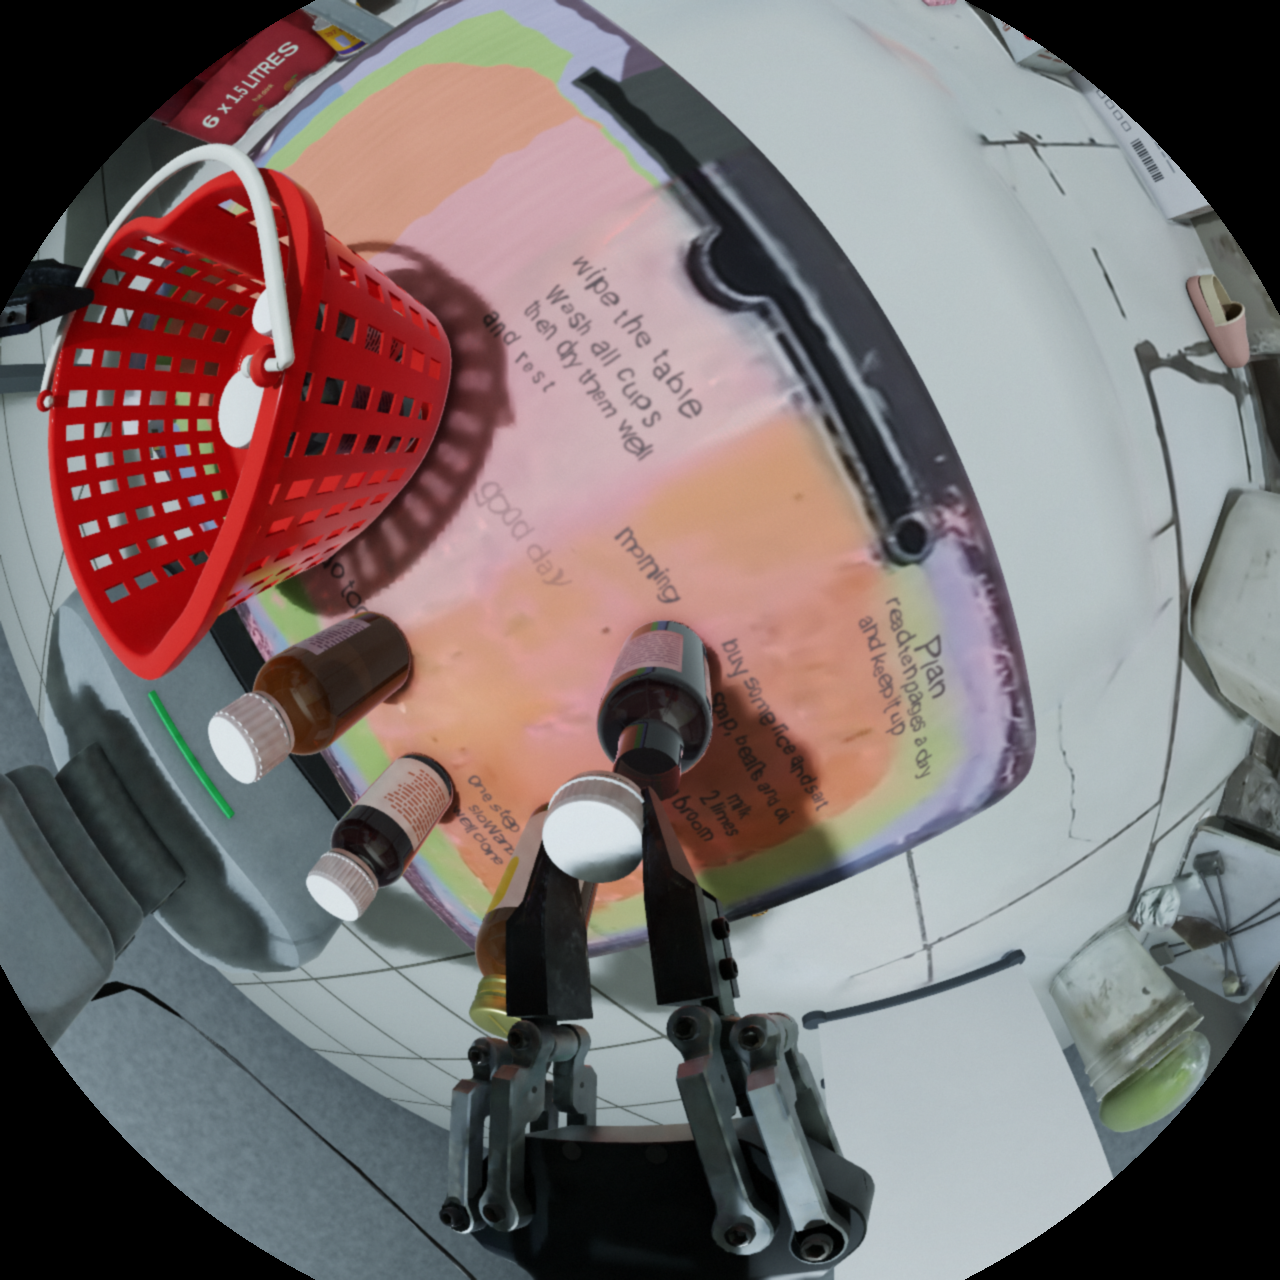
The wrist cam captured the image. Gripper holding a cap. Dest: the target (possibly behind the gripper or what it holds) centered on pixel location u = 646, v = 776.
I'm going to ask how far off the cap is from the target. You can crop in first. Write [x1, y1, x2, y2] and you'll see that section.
[490, 630, 740, 880]
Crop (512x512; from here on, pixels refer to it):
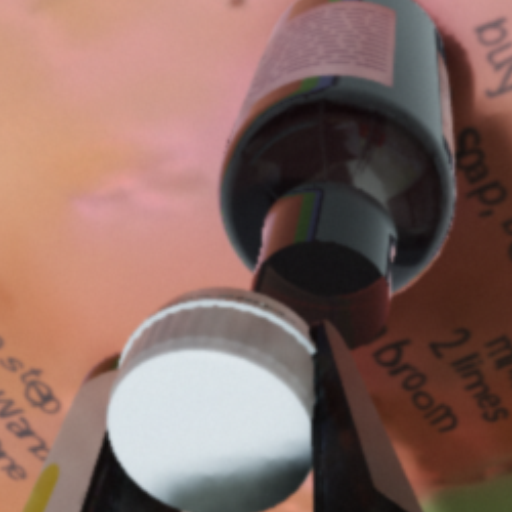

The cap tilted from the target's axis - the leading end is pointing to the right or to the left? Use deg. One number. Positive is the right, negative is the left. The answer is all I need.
+1

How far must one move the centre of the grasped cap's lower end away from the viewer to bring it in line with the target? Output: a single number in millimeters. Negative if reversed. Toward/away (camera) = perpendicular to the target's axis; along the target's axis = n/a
-5.8

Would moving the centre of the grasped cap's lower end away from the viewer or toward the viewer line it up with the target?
toward

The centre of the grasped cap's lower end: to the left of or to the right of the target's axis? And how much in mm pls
left, 10.2 mm

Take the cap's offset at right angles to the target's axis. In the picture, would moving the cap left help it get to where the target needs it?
No

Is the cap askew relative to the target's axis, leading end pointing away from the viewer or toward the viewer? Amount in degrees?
away, 6°

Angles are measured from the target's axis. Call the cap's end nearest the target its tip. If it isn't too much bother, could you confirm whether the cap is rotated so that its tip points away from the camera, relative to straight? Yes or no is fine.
Yes
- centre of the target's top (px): (319, 300)
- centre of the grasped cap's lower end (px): (231, 372)
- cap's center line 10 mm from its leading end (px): (218, 411)
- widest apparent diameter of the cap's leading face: 199 px
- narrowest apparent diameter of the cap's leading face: 162 px
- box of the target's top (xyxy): [250, 240, 390, 355]
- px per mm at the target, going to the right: 6.8
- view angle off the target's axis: 35°
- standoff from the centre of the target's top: 13.6 mm
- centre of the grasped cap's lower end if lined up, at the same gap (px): (311, 356)
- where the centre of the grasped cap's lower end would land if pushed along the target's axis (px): (245, 316)
